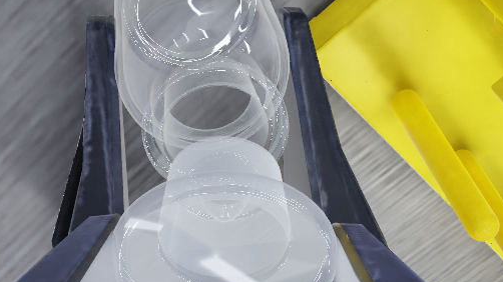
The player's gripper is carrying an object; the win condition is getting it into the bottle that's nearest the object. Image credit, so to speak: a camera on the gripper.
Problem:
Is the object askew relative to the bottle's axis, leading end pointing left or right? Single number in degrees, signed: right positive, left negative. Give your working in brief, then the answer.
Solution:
Leading end at [224, 180]
20 mm back along its center line: [224, 258]
If it were straight, that would be at [238, 245]
The difference has a component of 16.5 px left
At about 5.9 px/mm, that's 16.5 / 5.9 = 2.8 mm
Its back end leans asin(2.8 / 20) = 8° that way, so its leading end points right
=> +8

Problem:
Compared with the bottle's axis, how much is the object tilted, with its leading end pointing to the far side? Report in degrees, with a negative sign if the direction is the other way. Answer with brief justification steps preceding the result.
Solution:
If it were straight, the object would be seen about 34° from end-on
It's seen about 42° from end-on
Its back end leans 42 - 34 = 8° to the far side, so its leading end points to the near side
=> -8

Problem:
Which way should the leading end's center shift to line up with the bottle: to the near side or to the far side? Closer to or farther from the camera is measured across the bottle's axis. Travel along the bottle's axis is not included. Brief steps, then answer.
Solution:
Leading end at [224, 180], bottle at [216, 134]
Gap along the axis ≈ 29.6 mm
Pushed straight in, it lands at [209, 105]
Its miss has a component of 29.5 px to the near side
Scale that way ≈ 3.94 px/mm
Offset = 29.5 / 3.94 = 7.5 mm
=> Far side
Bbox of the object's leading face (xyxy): [167, 135, 281, 220]
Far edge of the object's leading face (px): [234, 220]
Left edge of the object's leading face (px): [168, 186]
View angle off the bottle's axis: 31 degrees
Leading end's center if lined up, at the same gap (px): [232, 211]
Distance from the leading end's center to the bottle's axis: 7.5 mm
